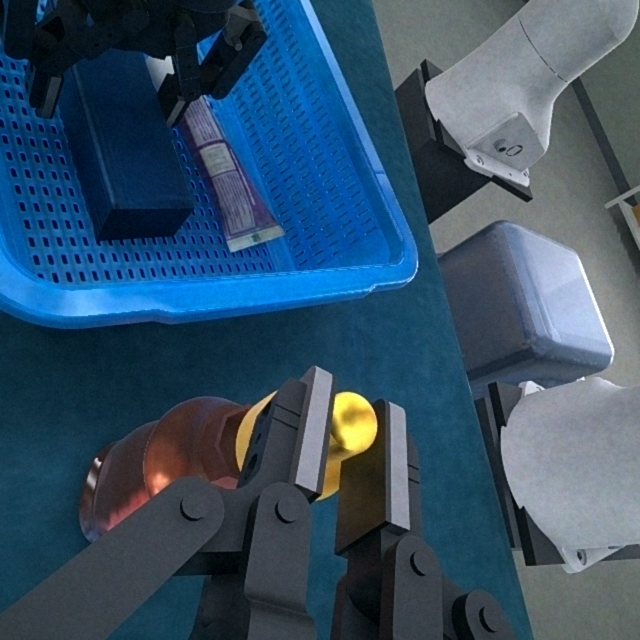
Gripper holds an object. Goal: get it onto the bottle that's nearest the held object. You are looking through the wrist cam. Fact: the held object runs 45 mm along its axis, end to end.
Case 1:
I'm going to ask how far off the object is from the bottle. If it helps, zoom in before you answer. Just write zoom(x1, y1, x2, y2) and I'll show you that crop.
zoom(180, 360, 440, 620)
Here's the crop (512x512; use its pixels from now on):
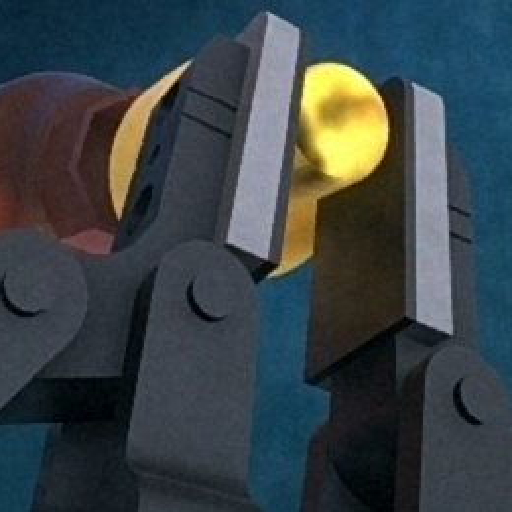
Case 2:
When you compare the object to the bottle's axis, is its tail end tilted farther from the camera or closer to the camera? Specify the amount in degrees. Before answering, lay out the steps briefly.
If it were straight, the object would be seen about 35° from end-on
It's seen about 25° from end-on
Its tail end leans 35 - 25 = 10° closer to the camera, so its leading end points farther from the camera
Final answer: 10° closer
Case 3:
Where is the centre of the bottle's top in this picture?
(142, 166)
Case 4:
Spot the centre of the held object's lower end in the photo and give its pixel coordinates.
(207, 175)
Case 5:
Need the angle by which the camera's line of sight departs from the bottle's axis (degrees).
32
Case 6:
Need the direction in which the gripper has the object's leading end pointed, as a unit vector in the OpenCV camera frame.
[-0.45, 0.37, 0.81]
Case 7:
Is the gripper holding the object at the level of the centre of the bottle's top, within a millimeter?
No
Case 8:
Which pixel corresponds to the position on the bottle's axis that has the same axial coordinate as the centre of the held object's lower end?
(198, 142)
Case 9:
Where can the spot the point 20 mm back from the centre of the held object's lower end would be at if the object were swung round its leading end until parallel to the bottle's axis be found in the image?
(276, 148)
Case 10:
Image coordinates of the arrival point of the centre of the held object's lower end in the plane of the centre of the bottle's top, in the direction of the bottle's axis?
(150, 197)
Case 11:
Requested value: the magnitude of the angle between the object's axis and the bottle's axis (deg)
10
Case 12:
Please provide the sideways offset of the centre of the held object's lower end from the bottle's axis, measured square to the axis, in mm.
5.7
